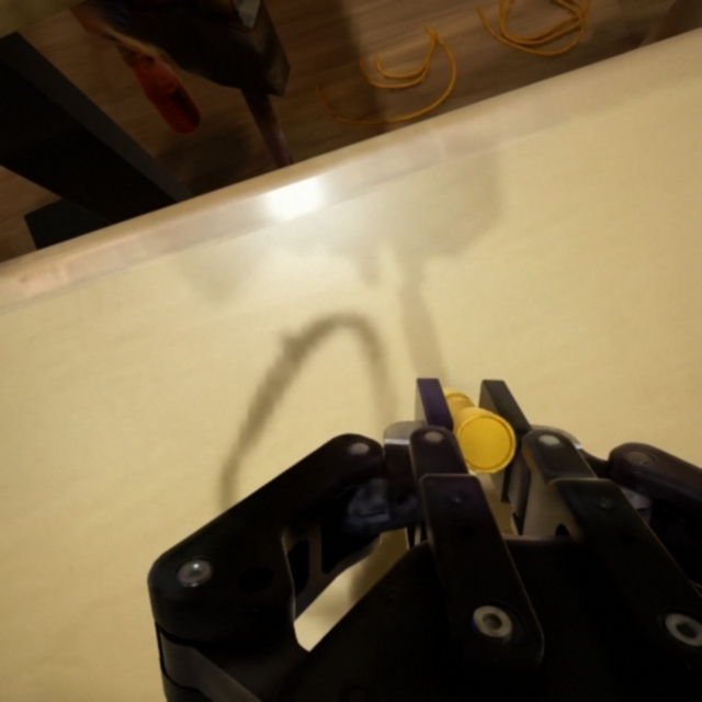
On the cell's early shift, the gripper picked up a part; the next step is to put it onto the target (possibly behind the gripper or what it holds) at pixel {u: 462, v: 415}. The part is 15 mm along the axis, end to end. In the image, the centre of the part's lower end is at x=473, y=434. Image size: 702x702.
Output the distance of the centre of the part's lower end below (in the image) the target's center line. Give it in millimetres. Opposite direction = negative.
1
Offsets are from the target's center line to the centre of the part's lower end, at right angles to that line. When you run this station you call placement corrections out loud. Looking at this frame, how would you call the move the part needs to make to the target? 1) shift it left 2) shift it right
2
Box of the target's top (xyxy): [446, 399, 478, 431]
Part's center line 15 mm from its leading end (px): x=485, y=443
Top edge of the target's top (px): x=462, y=399
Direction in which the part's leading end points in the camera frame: [0.04, 0.02, 1.00]
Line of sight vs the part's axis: 14°
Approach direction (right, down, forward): [0.03, 0.01, 1.00]
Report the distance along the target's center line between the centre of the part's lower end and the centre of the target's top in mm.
Unclear when looking along the axis: probably 24 to 43 mm. A side view would settle it.
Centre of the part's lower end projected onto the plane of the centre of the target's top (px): x=450, y=417
